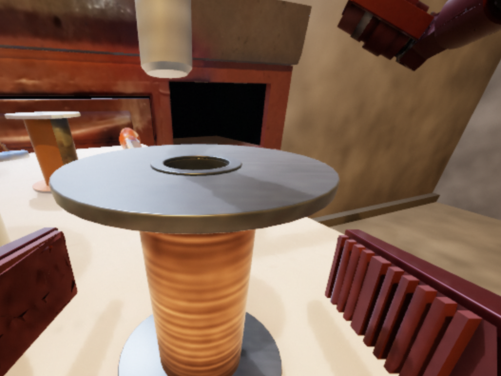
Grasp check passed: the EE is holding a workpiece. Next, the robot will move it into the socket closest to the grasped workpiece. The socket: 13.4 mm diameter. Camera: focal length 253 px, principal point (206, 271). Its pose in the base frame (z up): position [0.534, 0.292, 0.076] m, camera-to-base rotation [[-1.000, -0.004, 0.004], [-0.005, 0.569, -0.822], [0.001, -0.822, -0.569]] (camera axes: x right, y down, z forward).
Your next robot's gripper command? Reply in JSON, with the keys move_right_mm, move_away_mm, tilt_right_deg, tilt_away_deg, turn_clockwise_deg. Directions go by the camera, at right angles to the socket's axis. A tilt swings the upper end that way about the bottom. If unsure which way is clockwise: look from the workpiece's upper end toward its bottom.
{"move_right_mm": 5.1, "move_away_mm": -7.7, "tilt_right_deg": 0, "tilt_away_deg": -7, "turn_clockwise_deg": 0}

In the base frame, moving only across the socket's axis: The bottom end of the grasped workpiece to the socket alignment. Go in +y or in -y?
+y

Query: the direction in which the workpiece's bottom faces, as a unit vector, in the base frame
[0.00, 0.11, -0.99]

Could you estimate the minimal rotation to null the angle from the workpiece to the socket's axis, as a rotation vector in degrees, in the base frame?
[-7, 0, 0]

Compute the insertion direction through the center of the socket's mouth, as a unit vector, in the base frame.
[0.00, 0.00, -1.00]

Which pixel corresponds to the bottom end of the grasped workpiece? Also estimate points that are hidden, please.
(167, 74)

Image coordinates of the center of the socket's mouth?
(196, 161)

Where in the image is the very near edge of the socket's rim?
(198, 169)

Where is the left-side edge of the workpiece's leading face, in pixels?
(141, 73)

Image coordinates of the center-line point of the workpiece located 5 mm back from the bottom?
(165, 41)

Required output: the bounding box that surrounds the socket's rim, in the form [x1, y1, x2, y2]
[163, 155, 229, 169]

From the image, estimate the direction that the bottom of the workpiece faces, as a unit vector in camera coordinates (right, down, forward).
[0.00, 0.88, 0.47]

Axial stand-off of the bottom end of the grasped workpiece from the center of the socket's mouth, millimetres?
15 mm

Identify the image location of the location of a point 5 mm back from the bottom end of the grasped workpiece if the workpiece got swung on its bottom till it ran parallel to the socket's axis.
(165, 40)

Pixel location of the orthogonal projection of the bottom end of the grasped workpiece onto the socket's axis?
(194, 71)
